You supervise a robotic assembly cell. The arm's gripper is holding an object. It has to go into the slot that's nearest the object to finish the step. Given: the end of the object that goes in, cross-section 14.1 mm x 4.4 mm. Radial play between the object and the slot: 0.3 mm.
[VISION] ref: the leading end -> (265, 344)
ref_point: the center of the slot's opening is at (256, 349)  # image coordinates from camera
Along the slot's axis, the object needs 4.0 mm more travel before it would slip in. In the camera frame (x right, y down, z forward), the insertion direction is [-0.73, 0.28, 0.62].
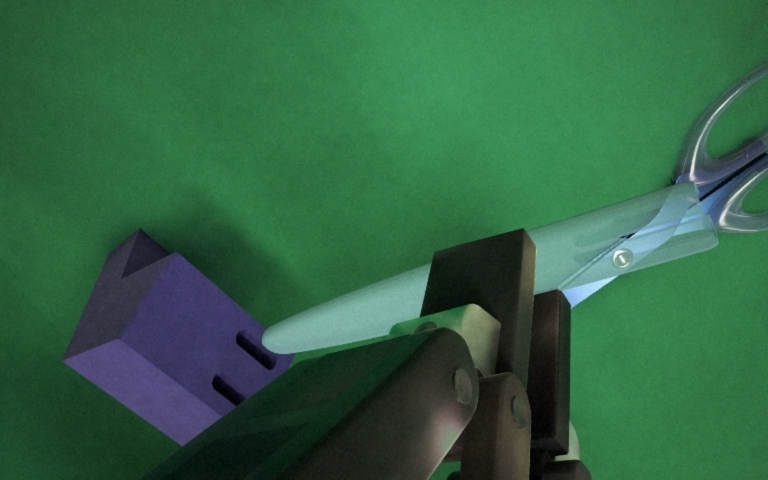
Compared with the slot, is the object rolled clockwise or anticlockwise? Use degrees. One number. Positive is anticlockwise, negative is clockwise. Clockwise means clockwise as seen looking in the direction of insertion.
3

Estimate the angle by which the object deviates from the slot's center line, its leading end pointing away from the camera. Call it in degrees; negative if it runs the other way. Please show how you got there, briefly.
Leading end at (265, 344)
50 mm back along its center line: (422, 297)
If it were straight, that would be at (403, 302)
The difference has a component of 22.5 px further from the camera
At about 2.67 px/mm, that's 22.5 / 2.67 = 8.4 mm
Its back end leans asin(8.4 / 50) = 10° that way, so its leading end points nearer to the camera
=> -10

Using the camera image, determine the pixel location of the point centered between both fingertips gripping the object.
(502, 276)

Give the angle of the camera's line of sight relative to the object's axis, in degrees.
49

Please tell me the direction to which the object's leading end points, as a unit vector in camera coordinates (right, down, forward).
[-0.82, 0.29, 0.49]

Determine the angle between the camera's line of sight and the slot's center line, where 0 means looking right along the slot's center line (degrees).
39

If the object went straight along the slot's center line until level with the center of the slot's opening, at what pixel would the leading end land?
(256, 346)

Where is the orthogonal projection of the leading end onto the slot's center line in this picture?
(265, 347)
